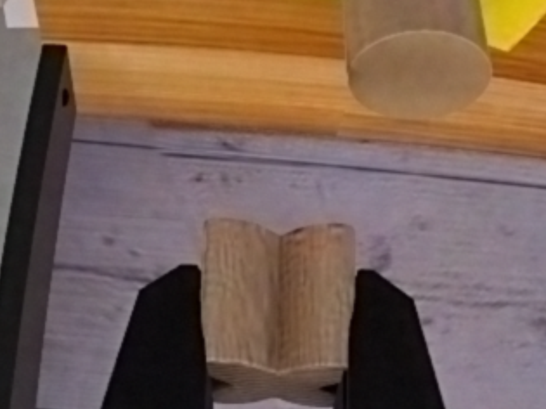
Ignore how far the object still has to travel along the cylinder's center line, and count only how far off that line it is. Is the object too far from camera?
Yes

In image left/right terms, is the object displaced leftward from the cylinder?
Yes

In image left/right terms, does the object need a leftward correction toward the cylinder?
No

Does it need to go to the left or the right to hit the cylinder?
right
